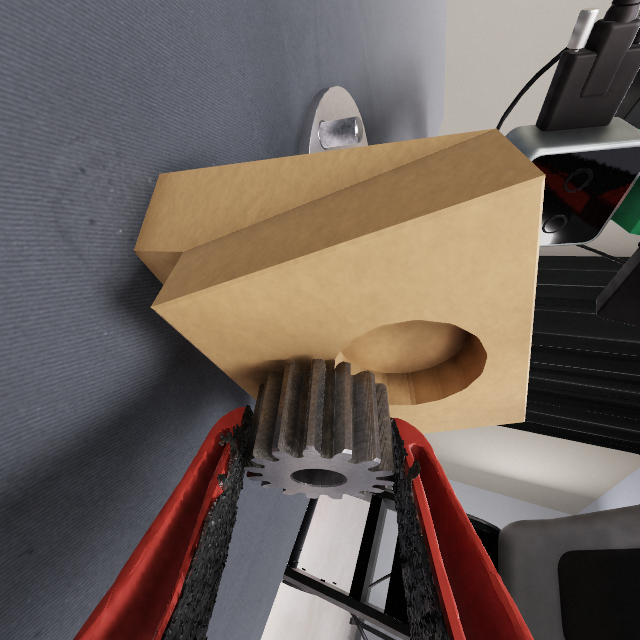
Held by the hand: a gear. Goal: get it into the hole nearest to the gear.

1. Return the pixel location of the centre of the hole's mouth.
(407,370)

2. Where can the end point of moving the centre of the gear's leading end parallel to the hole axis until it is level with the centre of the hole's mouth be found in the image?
(323,390)

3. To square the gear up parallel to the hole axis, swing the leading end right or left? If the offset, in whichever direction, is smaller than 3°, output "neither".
neither

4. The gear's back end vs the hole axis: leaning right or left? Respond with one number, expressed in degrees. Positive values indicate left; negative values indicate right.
0.3

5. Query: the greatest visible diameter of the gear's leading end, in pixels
128 px

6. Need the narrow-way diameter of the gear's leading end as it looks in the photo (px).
66 px

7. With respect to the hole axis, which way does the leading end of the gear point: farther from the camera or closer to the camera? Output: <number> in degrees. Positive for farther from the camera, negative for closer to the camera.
0.6

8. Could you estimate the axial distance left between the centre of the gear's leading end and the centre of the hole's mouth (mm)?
2.1 mm

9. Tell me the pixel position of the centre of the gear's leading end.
(323,395)

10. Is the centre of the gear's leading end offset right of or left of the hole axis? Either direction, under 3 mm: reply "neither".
Left

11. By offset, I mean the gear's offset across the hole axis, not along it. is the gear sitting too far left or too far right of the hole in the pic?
too far left

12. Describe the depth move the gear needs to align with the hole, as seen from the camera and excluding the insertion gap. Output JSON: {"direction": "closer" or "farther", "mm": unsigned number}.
{"direction": "closer", "mm": 10.6}

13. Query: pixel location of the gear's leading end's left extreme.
(261,396)

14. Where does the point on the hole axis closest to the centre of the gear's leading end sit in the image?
(408,376)

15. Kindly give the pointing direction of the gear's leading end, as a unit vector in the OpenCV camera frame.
[0.06, -0.72, 0.69]

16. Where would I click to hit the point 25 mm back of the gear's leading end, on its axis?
(318,476)
